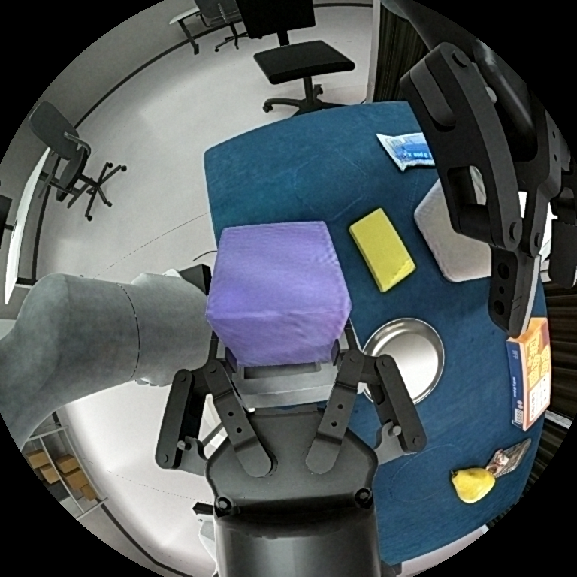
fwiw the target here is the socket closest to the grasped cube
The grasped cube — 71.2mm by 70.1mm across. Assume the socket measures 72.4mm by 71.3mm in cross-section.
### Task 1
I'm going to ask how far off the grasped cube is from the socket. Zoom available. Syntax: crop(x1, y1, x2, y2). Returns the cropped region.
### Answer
crop(190, 210, 420, 440)
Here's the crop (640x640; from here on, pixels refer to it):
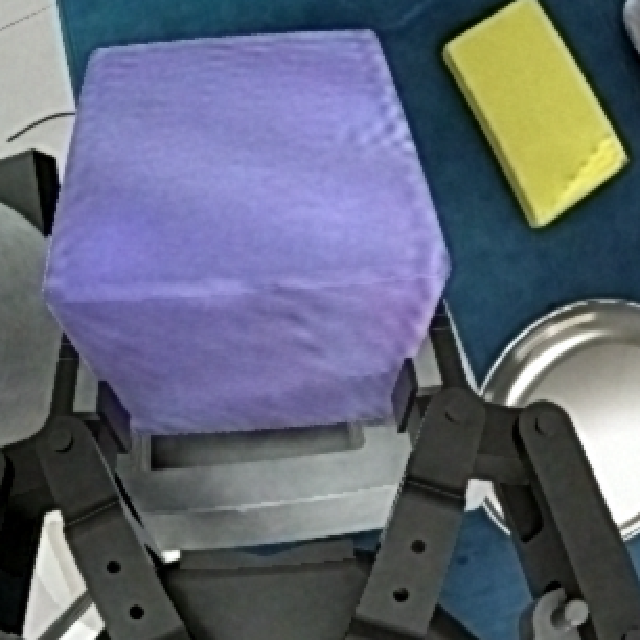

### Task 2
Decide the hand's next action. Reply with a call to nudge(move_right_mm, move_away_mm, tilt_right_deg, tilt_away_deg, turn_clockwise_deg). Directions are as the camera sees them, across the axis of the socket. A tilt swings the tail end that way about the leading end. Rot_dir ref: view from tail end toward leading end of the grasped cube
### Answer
nudge(-6.8, 3.3, 0, 10, -2)

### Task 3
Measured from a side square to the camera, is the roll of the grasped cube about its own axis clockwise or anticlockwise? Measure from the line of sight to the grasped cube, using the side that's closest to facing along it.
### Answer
Clockwise

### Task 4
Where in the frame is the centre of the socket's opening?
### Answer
[238, 365]

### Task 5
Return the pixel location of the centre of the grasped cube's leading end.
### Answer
[254, 315]

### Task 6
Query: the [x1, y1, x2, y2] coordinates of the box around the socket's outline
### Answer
[130, 275, 366, 471]

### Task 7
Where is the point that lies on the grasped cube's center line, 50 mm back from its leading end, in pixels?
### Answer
[243, 206]

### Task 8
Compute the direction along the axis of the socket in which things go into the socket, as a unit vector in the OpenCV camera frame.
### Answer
[0.05, 0.75, 0.66]

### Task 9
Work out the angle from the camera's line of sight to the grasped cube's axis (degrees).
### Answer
29°

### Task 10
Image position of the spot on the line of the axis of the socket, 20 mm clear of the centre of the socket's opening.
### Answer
[233, 328]

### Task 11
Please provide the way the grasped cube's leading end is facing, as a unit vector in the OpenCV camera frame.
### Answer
[0.02, 0.62, 0.78]

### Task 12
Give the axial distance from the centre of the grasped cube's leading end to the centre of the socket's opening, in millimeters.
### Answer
28.6 mm

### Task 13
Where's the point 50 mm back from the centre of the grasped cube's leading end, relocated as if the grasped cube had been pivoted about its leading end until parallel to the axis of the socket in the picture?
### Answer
[239, 179]

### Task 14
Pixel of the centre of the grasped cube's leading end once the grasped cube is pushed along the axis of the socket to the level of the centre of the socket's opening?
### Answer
[260, 370]
